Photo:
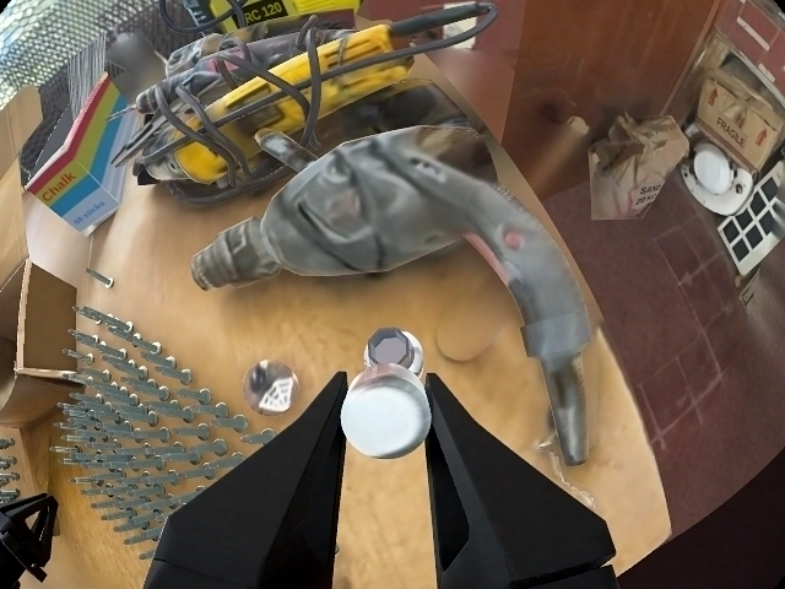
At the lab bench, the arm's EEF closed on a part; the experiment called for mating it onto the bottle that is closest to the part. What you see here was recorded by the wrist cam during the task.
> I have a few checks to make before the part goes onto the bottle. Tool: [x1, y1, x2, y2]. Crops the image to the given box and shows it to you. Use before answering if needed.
[260, 320, 490, 550]
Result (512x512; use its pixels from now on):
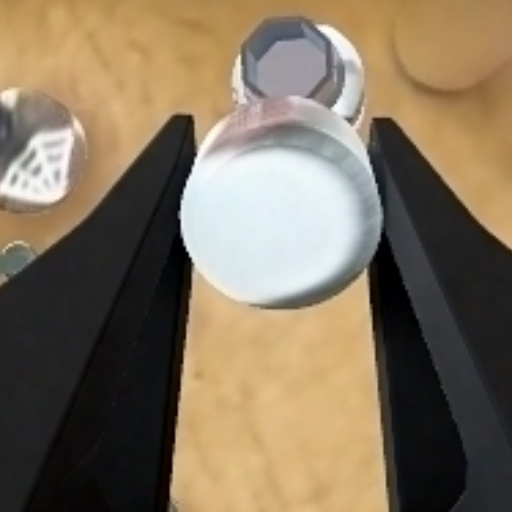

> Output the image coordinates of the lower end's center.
(282, 181)

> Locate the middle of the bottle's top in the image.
(286, 60)

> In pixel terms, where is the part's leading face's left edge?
(194, 182)

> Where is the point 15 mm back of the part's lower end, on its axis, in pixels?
(281, 213)

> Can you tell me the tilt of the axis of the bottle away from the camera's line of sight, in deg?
14

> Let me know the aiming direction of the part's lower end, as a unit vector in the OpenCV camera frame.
[0.00, 0.03, 1.00]

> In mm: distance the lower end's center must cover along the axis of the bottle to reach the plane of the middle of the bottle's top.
Hard to tell from nearly end-on: roughly 33 to 50 mm. A side view would help.

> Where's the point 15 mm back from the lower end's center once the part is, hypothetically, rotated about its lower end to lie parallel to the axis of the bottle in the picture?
(269, 175)

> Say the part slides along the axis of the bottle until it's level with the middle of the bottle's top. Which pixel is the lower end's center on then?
(307, 192)

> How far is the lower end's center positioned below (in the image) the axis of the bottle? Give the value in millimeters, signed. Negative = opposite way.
29.1

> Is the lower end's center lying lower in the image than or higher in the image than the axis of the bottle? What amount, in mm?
29.1 mm lower

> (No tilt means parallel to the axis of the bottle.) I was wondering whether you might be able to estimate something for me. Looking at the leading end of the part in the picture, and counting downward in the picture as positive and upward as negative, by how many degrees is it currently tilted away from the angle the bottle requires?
-20°

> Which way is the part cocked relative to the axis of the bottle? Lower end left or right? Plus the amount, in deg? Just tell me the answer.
6° left

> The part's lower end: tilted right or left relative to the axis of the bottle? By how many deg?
6° left
